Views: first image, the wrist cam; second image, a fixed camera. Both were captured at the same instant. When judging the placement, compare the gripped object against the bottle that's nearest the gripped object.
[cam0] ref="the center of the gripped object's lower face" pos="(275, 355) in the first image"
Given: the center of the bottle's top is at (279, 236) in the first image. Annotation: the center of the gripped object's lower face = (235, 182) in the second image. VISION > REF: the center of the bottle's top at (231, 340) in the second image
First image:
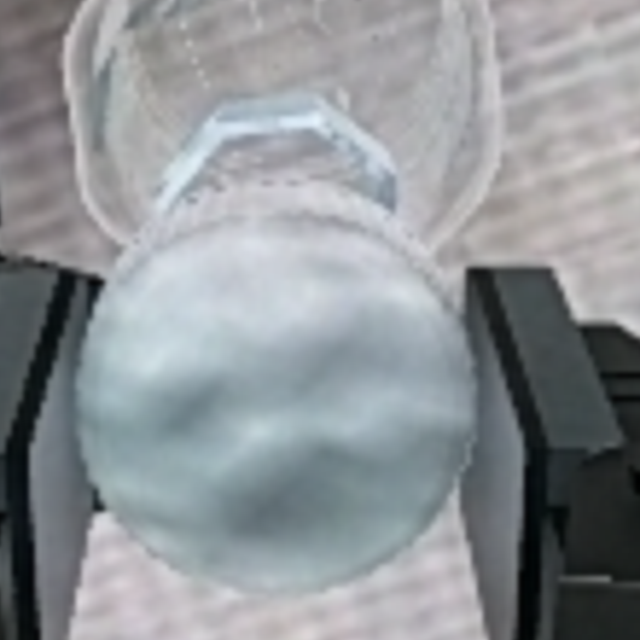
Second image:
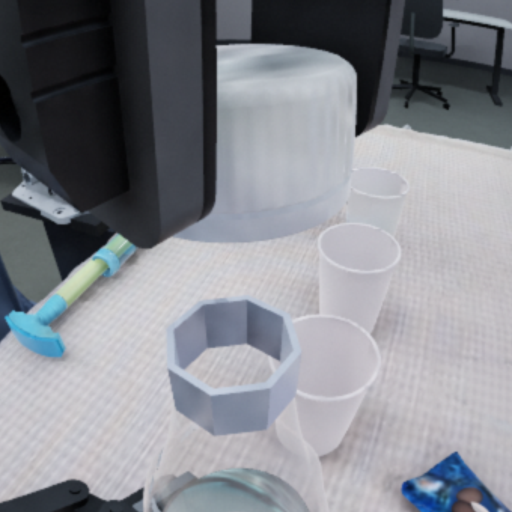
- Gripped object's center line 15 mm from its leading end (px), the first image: (275, 407)
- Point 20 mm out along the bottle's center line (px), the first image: (277, 285)
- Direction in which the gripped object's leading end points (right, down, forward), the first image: [0.04, -0.25, 0.97]
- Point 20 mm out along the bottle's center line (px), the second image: (226, 252)
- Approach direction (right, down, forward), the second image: [0.12, 0.79, 0.60]
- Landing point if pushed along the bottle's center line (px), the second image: (242, 347)
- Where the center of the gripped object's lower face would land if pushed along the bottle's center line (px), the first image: (279, 263)

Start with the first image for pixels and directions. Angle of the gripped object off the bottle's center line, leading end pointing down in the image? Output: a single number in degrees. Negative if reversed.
1

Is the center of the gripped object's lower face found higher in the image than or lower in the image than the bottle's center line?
Lower

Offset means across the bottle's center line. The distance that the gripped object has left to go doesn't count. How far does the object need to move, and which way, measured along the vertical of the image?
2.8 mm toward the top
